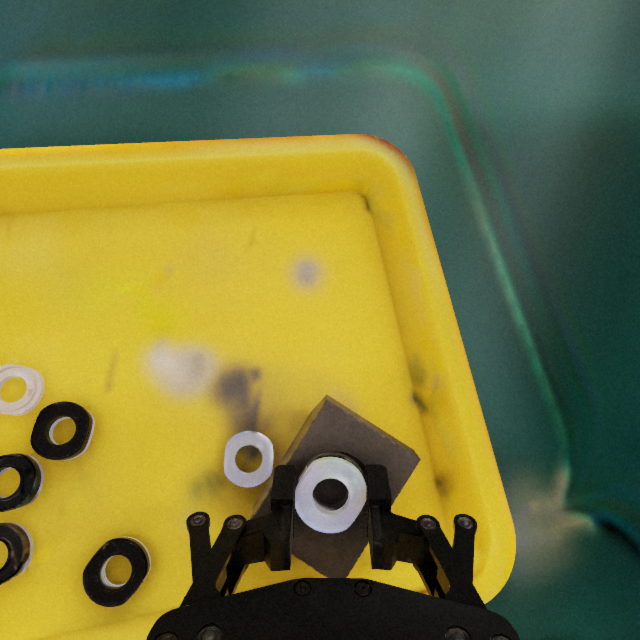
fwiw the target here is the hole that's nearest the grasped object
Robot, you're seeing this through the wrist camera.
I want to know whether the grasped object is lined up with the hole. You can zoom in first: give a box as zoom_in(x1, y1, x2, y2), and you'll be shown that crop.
zoom_in(240, 390, 410, 560)
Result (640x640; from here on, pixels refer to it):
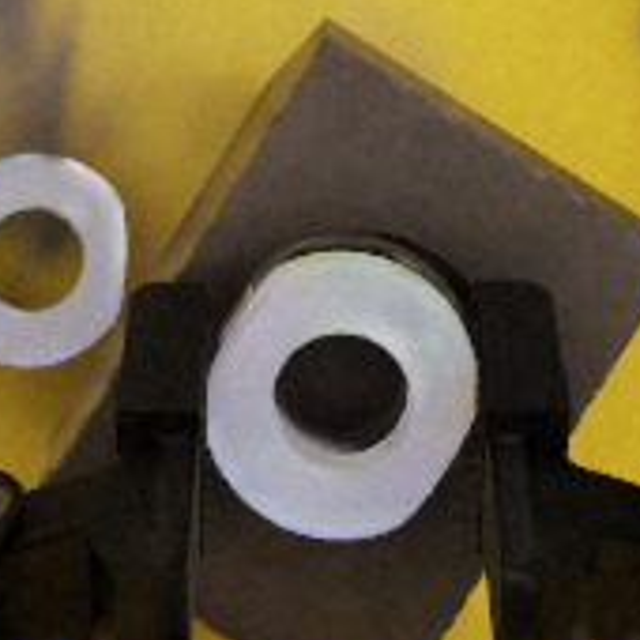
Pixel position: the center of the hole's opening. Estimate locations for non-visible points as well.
[359, 375]
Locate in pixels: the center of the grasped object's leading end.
[339, 363]
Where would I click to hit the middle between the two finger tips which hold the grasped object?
[340, 369]
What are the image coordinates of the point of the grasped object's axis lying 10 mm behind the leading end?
[341, 403]
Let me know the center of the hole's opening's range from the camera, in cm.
20.2 cm
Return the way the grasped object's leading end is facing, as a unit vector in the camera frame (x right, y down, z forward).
[0.00, -0.03, 1.00]
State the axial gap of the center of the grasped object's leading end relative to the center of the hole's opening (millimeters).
8.6 mm
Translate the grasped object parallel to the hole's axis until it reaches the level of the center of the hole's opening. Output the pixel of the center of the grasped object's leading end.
[338, 337]
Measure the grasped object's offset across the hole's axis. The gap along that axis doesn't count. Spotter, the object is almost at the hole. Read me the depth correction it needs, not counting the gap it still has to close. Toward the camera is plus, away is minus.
-4.0 mm
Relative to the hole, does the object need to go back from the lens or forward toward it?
Back from the lens, 4.0 mm.
